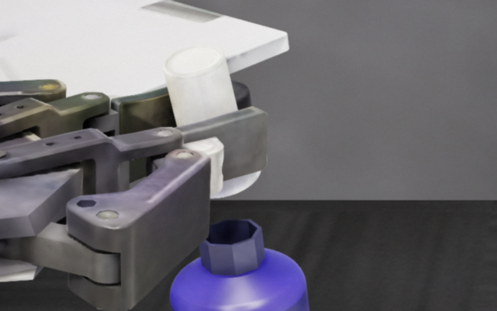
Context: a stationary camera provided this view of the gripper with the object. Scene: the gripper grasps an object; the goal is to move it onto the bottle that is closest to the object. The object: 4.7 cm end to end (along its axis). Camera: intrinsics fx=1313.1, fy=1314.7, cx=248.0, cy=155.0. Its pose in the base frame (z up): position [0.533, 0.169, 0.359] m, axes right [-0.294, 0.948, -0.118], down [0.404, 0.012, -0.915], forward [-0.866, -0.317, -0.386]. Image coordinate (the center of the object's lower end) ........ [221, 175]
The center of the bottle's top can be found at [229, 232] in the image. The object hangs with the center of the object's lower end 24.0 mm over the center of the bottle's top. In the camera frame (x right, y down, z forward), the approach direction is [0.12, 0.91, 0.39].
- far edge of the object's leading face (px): [218, 154]
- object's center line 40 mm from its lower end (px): [198, 77]
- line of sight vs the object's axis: 58°
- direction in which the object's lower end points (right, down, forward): [0.19, 0.83, 0.52]
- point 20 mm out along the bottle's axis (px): [222, 182]
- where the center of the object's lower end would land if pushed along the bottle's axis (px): [229, 236]

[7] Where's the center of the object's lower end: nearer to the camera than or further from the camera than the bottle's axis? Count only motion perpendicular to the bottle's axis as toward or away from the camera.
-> nearer

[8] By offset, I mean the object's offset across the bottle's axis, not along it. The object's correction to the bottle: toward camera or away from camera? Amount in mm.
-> Away from camera, 3.3 mm.

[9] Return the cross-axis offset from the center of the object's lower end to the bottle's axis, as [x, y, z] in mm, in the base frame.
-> [-3.1, -1.1, 0.0]

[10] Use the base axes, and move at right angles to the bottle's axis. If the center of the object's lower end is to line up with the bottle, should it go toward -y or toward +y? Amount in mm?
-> -y, 1.1 mm

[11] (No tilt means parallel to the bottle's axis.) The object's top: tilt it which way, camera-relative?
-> Away from the camera.

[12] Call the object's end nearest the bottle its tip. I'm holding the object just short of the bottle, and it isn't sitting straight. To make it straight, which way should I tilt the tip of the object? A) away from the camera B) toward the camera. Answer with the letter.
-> B

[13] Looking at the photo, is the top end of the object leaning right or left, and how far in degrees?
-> Left, 5°

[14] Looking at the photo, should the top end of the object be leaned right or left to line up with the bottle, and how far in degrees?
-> Right, 5°

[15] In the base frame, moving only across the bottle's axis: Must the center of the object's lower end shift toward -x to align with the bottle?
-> yes
